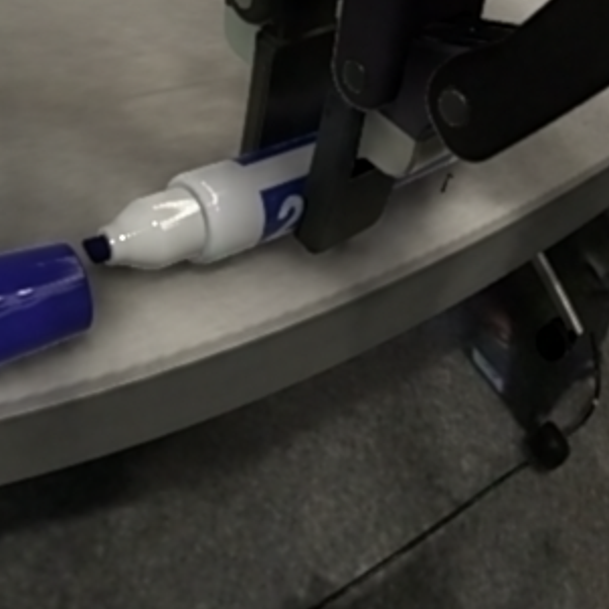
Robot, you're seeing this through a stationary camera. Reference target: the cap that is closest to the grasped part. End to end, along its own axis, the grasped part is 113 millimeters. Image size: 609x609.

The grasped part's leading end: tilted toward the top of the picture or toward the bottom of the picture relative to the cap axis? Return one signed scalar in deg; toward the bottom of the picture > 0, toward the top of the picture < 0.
1

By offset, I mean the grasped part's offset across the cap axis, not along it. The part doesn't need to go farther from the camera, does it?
No, it doesn't.

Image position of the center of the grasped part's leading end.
(82, 251)

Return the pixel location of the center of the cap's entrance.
(73, 286)

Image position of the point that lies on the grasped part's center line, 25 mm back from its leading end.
(201, 213)

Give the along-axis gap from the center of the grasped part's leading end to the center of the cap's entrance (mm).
4.6

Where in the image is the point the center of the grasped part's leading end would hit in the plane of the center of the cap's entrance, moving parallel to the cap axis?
(58, 258)

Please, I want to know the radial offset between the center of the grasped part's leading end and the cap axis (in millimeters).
6.6
